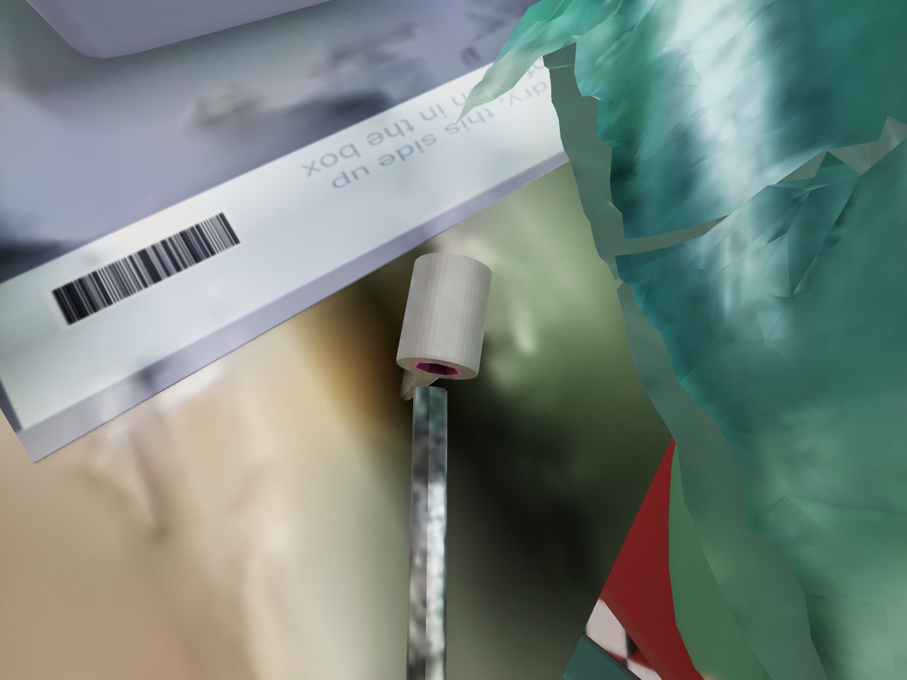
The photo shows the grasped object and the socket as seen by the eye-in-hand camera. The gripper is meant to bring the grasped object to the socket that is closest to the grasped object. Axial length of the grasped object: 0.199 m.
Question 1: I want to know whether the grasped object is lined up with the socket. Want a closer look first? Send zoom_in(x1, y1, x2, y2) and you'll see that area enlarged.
zoom_in(300, 240, 610, 550)
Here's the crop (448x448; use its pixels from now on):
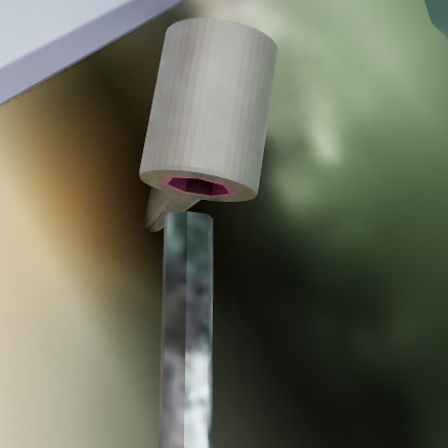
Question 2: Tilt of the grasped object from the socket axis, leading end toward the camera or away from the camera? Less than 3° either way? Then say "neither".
neither
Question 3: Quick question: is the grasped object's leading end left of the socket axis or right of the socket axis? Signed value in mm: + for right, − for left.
-1
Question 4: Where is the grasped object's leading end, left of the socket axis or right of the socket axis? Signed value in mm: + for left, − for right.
+1
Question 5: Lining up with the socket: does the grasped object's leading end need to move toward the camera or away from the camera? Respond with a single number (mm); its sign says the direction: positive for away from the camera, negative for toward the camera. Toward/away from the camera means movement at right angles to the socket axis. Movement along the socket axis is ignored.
+4
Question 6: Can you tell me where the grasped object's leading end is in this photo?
[188, 215]
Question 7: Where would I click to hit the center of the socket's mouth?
[197, 186]
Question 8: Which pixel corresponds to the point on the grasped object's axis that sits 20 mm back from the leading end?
[185, 376]
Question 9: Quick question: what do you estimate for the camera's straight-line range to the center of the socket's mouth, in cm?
10.2 cm
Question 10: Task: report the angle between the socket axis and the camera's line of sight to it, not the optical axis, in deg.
77°
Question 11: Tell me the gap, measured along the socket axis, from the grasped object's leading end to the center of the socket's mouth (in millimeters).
5 mm
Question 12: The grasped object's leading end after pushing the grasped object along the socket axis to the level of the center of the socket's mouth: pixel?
[194, 179]
